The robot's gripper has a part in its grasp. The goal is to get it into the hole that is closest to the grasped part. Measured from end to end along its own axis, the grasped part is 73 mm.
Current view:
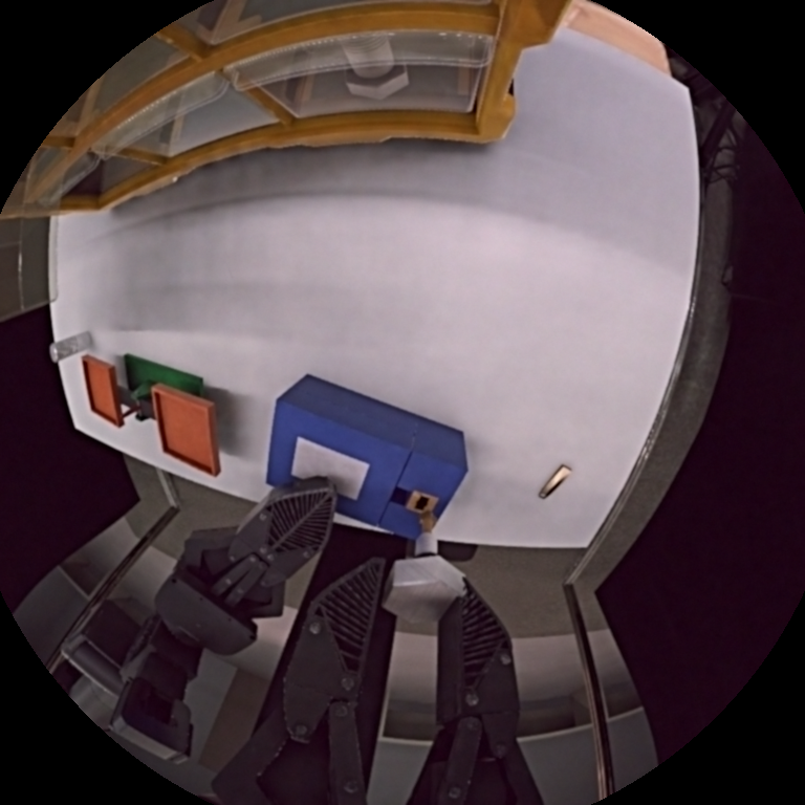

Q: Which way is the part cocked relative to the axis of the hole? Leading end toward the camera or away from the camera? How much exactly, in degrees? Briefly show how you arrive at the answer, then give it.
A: Leading end at [427, 511]
50 mm back along its center line: [425, 569]
If it were straight, that would be at [423, 573]
The difference has a component of 4.3 px toward the camera
At about 1.05 px/mm, that's 4.3 / 1.05 = 4.1 mm
Its rear end leans asin(4.1 / 50) = 5° that way, so its leading end points away from the camera
Answer: 5 degrees away

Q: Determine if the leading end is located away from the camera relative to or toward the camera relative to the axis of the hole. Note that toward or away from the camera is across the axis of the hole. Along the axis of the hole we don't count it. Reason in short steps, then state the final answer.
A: Leading end at [427, 511], hole at [421, 503]
Gap along the axis ≈ 11.4 mm
Pushed straight in, it lands at [428, 500]
Its miss has a component of 4.1 px toward the camera
Scale that way ≈ 1.07 px/mm
Offset = 4.1 / 1.07 = 3.8 mm
Answer: Toward
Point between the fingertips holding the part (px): [424, 581]
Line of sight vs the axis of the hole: 42 degrees
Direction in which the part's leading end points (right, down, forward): [0.09, -0.32, 0.94]
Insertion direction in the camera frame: [0.11, -0.39, 0.91]
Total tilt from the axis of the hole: 5 degrees
